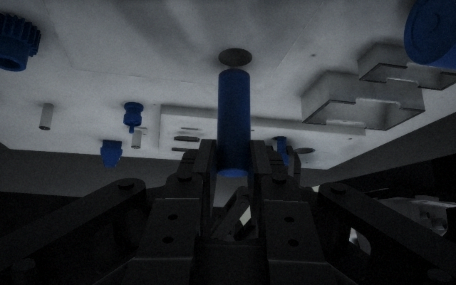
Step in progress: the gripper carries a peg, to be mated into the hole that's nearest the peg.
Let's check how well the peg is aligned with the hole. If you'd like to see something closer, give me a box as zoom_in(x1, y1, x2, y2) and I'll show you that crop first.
zoom_in(100, 40, 270, 210)
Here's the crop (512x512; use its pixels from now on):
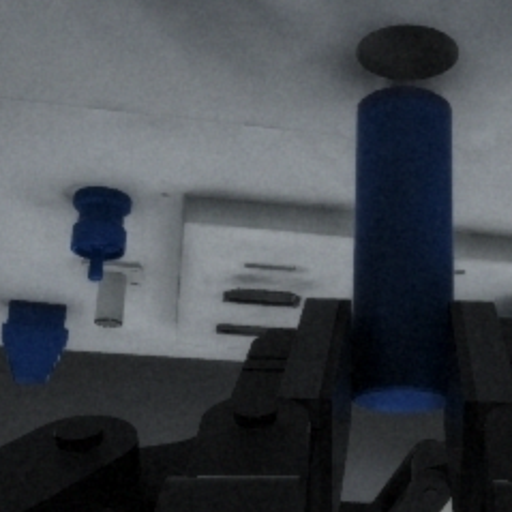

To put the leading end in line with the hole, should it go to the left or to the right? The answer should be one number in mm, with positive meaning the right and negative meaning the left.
0.5

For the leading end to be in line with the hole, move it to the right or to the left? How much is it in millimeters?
right, 0.5 mm

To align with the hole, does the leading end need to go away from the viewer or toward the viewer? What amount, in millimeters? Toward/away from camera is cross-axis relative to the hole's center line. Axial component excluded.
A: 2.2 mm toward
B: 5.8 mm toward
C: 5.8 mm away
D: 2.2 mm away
B

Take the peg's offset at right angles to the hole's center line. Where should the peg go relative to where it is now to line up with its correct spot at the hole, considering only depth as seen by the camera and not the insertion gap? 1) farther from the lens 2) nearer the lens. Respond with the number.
2

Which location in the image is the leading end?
(404,108)

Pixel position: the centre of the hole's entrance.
(407,54)

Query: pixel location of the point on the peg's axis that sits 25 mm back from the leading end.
(402,247)

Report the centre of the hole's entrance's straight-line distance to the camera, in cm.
17.4 cm

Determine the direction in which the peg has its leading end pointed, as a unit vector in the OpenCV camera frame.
[0.02, -0.95, 0.30]

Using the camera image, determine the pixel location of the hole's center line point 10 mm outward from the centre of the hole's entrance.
(407,108)

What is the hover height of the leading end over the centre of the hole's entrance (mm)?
6.8 mm

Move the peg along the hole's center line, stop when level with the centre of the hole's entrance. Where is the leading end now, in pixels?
(404,73)
